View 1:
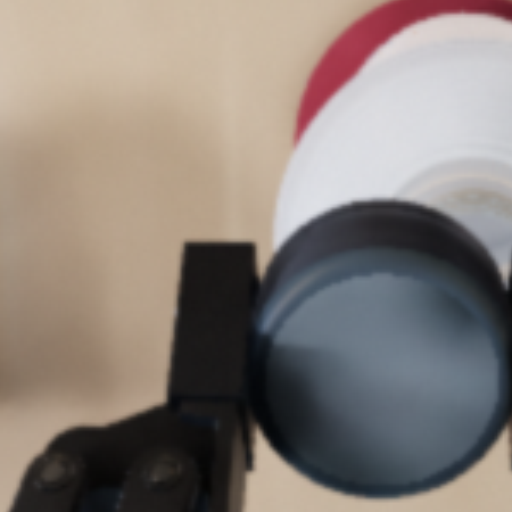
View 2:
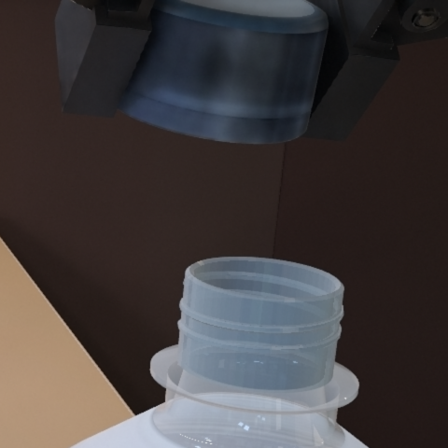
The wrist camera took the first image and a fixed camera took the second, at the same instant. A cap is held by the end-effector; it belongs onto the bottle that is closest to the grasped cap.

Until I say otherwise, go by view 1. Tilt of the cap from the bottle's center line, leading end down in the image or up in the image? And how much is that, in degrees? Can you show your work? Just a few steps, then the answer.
Leading end at [382, 318]
10 mm back along its center line: [382, 353]
If it were straight, that would be at [377, 341]
The difference has a component of 12.1 px down in the image
At about 8.5 px/mm, that's 12.1 / 8.5 = 1.4 mm
Its tail end leans asin(1.4 / 10) = 8° that way, so its leading end points up in the image
=> up, 8°

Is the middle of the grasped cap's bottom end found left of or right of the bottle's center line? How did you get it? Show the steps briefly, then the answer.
Leading end at [382, 318], bottle at [472, 291]
Gap along the axis ≈ 25.0 mm
Pushed straight on, it lands at [392, 271]
Its miss has a component of 80.5 px left
Scale that way ≈ 7.12 px/mm
Offset = 80.5 / 7.12 = 11.3 mm
=> left

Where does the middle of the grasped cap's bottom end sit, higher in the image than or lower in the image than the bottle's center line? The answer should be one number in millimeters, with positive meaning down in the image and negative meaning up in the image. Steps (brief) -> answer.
Leading end at [382, 318], bottle at [472, 291]
Gap along the axis ≈ 25.0 mm
Pushed straight on, it lands at [392, 271]
Its miss has a component of 20.1 px up in the image
Scale that way ≈ 6.93 px/mm
Offset = 20.1 / 6.93 = 2.9 mm
=> -2.9

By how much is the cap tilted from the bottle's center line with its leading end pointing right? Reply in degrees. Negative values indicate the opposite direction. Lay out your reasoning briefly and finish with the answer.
Leading end at [382, 318]
10 mm back along its center line: [382, 353]
If it were straight, that would be at [377, 341]
The difference has a component of 4.8 px right
At about 8.79 px/mm, that's 4.8 / 8.79 = 0.5 mm
Its tail end leans asin(0.5 / 10) = 3° that way, so its leading end points left
=> -3
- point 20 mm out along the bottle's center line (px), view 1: [475, 330]
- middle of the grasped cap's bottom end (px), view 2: [205, 111]
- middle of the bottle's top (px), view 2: [264, 276]
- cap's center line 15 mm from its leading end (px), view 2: [224, 12]
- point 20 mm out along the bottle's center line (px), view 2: [278, 149]
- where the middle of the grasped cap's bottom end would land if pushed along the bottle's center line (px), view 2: [189, 271]

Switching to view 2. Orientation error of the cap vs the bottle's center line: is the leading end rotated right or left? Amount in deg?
left, 6°
